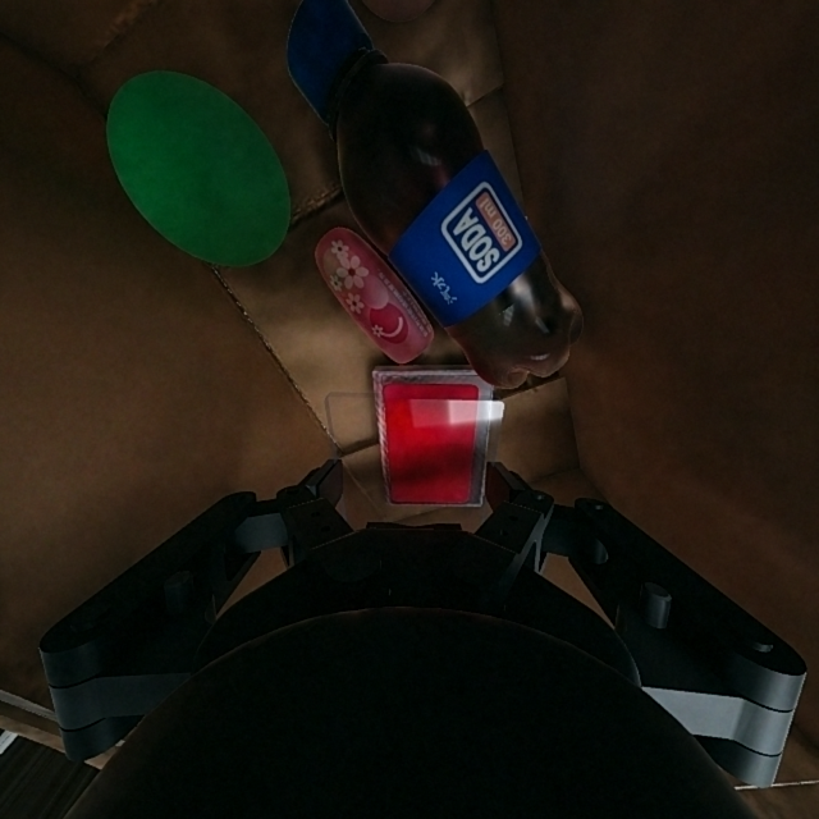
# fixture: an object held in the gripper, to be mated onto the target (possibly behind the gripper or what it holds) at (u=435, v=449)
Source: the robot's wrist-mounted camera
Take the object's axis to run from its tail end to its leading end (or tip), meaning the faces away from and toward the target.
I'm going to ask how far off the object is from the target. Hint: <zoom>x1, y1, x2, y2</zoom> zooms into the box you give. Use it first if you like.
<zoom>270, 350, 590, 670</zoom>
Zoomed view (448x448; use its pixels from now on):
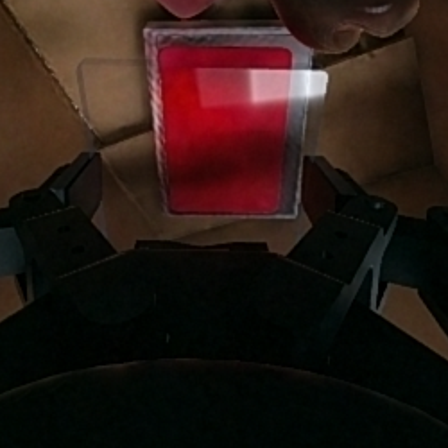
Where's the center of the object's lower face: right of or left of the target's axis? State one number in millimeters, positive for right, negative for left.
-14.6
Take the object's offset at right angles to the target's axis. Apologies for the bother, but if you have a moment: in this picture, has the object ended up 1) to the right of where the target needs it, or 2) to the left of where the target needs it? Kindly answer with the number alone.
2
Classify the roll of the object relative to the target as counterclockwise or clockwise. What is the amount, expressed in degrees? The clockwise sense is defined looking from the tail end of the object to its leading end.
clockwise, 2°
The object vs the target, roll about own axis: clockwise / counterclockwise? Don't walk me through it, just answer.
clockwise
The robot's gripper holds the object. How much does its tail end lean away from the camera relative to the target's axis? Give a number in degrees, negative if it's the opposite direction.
0
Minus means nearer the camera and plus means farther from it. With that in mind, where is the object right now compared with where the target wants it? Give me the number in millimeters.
-7.7 mm
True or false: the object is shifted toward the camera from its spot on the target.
True
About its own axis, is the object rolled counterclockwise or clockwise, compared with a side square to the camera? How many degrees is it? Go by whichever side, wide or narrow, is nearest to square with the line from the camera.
clockwise, 1°
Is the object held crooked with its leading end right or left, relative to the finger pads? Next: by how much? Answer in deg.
Can't tell exactly from this view: probably between 7° left and 24° right. I'd look again from closer, or from another side.
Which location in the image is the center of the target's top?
[231, 138]
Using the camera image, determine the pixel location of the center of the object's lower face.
[203, 200]
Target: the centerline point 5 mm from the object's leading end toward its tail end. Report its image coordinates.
[203, 210]
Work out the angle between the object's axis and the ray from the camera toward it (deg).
46°
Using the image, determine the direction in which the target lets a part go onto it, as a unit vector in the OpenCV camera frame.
[0.03, -0.47, 0.88]
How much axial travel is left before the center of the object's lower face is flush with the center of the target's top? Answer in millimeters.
52.1 mm
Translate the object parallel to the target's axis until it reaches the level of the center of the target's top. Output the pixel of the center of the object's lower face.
[204, 128]
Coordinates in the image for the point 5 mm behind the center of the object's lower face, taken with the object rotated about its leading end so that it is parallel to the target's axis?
[203, 210]
